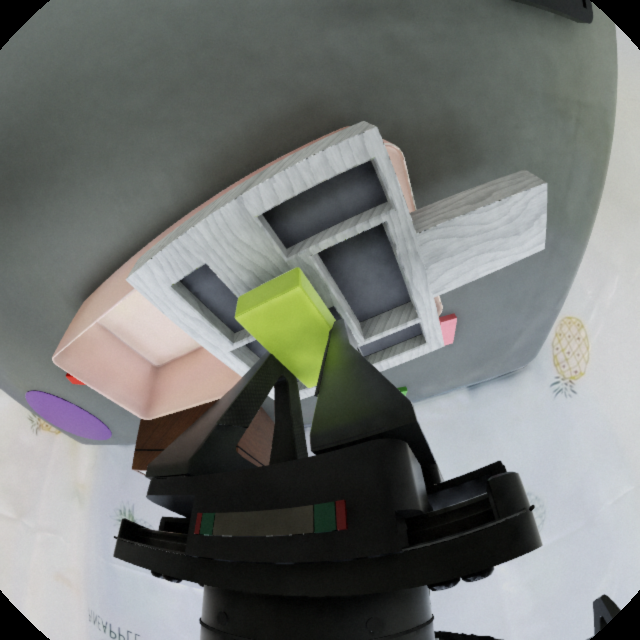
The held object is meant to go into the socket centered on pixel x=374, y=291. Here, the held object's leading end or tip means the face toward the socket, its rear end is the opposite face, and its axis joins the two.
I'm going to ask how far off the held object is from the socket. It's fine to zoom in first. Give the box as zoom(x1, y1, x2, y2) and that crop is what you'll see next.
zoom(130, 110, 480, 460)
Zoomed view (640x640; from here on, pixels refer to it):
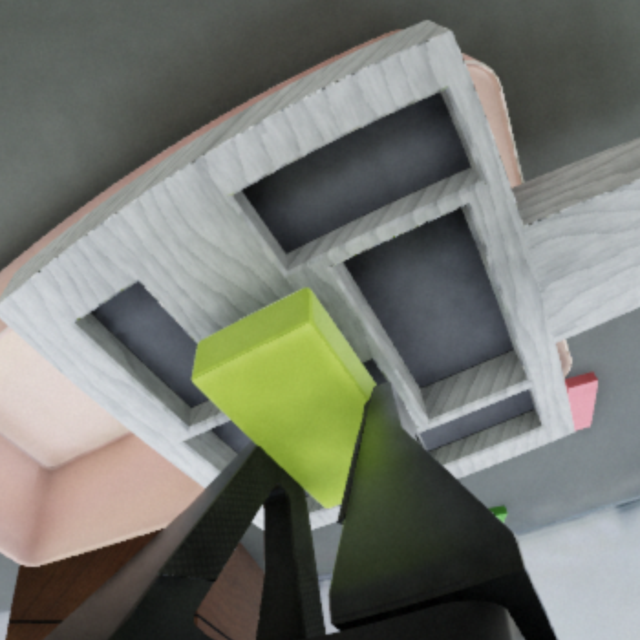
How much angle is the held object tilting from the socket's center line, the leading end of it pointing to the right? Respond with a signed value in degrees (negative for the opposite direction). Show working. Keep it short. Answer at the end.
Leading end at (316, 395)
10 mm back along its center line: (318, 426)
If it were straight, that would be at (319, 426)
The difference has a component of 0.4 px to the left
At about 4.3 px/mm, that's 0.4 / 4.3 = 0.1 mm
Its rear end leans asin(0.1 / 10) = 1° that way, so its leading end points to the right
Final answer: 1
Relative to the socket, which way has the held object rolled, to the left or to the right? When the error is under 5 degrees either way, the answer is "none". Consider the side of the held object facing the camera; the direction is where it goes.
none
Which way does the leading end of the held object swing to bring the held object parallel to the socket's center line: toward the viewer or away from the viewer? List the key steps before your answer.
Leading end at (316, 395)
10 mm back along its center line: (318, 426)
If it were straight, that would be at (319, 426)
The difference has a component of 0.8 px toward the viewer
At about 2.83 px/mm, that's 0.8 / 2.83 = 0.3 mm
Its rear end leans asin(0.3 / 10) = 2° that way, so its leading end points away from the viewer
Final answer: Toward
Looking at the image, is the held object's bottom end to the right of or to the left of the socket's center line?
Left
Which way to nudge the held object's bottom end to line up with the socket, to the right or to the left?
Right
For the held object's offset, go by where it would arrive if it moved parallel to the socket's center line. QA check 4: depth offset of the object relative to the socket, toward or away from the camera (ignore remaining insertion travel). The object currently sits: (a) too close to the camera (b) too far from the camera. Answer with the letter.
b
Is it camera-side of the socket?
No.
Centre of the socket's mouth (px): (446, 332)
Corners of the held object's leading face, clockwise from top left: (195, 340), (308, 282), (414, 438), (322, 473)
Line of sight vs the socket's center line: 44 degrees
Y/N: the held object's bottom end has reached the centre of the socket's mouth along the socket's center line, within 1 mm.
No
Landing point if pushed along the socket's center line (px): (314, 373)
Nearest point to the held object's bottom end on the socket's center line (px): (454, 352)
